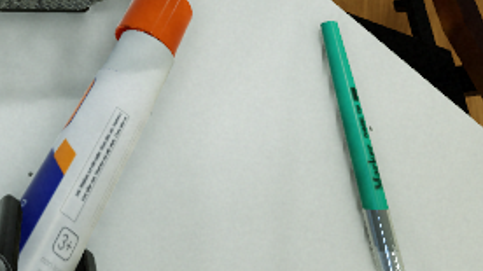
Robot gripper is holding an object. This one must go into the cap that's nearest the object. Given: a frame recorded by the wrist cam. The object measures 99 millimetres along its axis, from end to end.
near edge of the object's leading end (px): (153, 37)
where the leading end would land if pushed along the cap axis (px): (147, 48)

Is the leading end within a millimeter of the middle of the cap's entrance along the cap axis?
yes
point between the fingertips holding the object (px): (27, 254)
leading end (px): (147, 49)
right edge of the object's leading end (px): (173, 65)
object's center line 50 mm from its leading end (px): (83, 166)
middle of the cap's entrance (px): (142, 46)

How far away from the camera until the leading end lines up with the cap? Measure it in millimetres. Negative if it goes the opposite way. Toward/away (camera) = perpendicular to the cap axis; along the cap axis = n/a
+0.6
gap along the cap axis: 0.6 mm

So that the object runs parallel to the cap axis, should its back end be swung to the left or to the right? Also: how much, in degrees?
right, 2 degrees

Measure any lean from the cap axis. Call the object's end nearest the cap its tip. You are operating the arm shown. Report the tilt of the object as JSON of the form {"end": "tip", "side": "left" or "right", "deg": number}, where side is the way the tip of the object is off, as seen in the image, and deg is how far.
{"end": "tip", "side": "right", "deg": 2}
